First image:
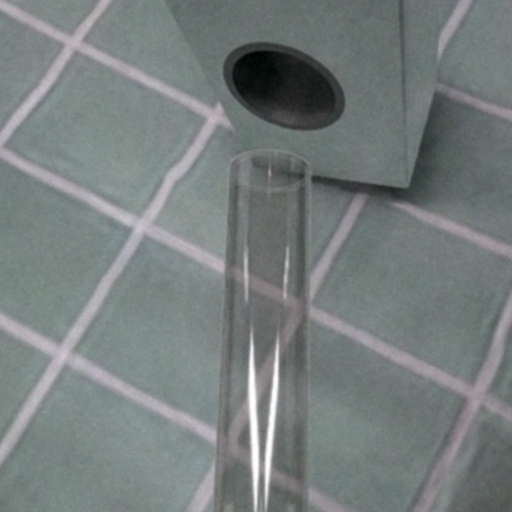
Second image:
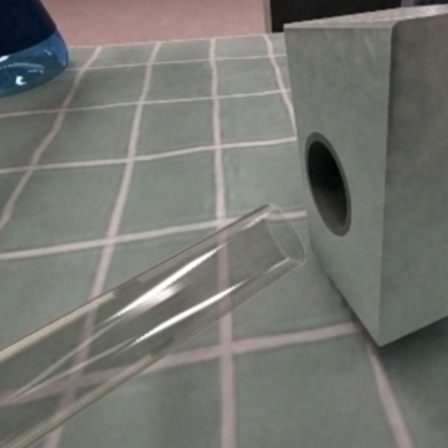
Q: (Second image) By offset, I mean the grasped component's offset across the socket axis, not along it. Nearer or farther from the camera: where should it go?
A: nearer
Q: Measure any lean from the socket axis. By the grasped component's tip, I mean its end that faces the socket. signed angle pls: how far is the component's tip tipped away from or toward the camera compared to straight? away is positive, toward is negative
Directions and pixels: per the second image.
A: +10.4°
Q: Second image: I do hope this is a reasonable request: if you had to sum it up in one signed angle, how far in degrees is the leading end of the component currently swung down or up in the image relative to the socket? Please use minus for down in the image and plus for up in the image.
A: +12.0°
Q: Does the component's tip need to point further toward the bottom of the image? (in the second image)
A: Yes
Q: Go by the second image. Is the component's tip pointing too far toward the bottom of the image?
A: No
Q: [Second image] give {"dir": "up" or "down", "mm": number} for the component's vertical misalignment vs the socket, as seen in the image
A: {"dir": "down", "mm": 8.8}
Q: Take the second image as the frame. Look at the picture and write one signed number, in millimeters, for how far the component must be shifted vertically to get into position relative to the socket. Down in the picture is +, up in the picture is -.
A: -8.8 mm
